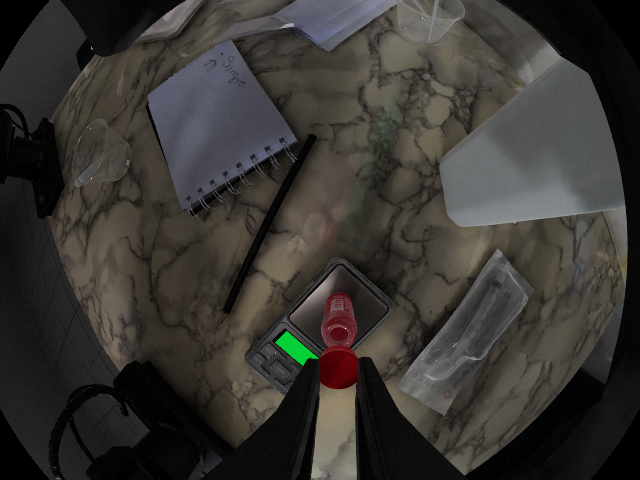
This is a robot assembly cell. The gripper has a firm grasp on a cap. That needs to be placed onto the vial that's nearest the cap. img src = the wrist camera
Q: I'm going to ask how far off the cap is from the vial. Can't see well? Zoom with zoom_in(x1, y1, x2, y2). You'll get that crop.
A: zoom_in(300, 300, 400, 400)
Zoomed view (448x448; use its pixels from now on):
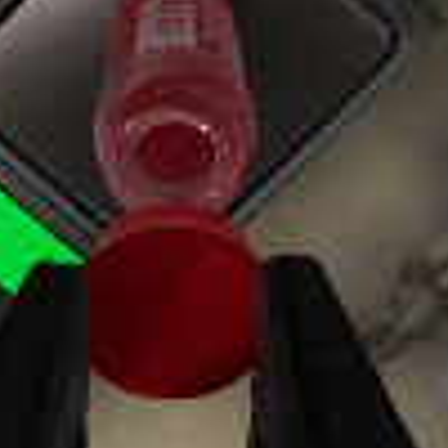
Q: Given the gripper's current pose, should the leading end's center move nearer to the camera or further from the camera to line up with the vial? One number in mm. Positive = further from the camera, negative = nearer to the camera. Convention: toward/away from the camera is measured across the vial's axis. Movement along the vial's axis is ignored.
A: -5.0
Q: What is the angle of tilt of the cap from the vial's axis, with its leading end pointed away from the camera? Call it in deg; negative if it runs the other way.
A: +1
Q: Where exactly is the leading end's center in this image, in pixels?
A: (173, 275)
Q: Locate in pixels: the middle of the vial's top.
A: (174, 163)
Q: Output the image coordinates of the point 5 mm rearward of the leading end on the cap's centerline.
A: (172, 299)
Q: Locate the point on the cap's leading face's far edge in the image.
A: (172, 346)
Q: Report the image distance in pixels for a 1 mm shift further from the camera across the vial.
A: 8.4
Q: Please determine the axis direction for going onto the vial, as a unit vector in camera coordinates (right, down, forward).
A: [0.08, 0.00, 1.00]
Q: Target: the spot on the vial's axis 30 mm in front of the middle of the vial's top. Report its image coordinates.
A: (172, 295)
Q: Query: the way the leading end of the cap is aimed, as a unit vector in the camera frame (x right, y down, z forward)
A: [0.08, 0.02, 1.00]
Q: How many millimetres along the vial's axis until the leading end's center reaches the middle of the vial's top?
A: 17.1 mm
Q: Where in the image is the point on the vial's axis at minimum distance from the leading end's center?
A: (173, 230)
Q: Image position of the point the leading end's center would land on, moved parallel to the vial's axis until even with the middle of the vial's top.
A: (174, 203)
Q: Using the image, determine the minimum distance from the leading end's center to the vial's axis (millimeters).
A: 5.0
